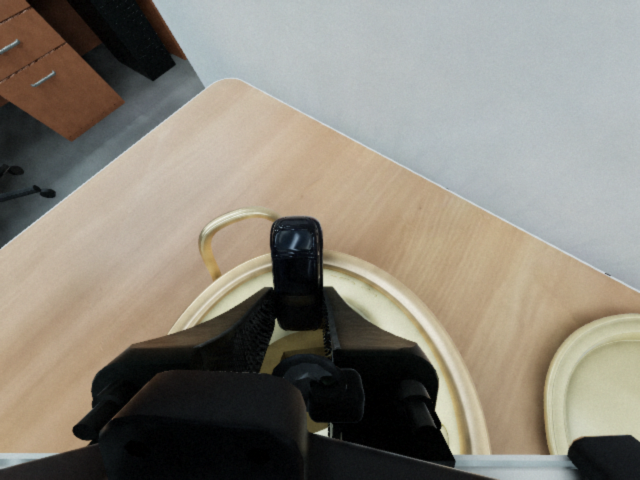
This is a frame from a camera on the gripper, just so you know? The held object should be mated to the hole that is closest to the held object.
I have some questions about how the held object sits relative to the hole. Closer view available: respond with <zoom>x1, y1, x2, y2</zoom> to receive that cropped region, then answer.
<zoom>180, 140, 440, 400</zoom>
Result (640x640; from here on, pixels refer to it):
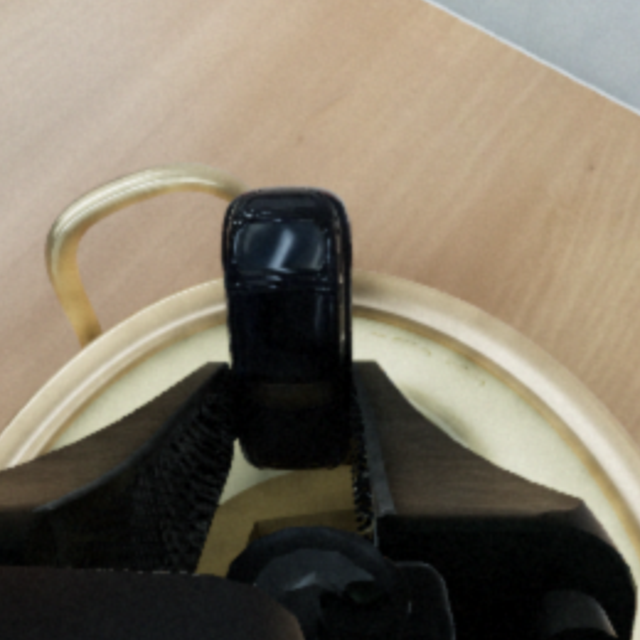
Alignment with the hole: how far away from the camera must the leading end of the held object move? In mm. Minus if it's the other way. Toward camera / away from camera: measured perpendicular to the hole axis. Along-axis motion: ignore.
+0.3
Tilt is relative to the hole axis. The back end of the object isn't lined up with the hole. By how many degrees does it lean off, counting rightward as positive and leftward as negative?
+6°
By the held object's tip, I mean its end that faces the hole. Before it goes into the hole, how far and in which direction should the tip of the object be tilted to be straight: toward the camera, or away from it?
11° toward the camera
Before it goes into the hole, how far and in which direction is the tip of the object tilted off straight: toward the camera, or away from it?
11° away from the camera
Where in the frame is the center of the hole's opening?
(305, 532)
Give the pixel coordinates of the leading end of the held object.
(298, 464)
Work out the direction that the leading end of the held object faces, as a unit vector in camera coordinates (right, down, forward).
[0.01, 0.97, 0.25]
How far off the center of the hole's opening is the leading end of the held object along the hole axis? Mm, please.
17.8 mm
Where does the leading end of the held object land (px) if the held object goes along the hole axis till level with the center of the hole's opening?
(308, 532)
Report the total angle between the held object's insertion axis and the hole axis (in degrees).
13°
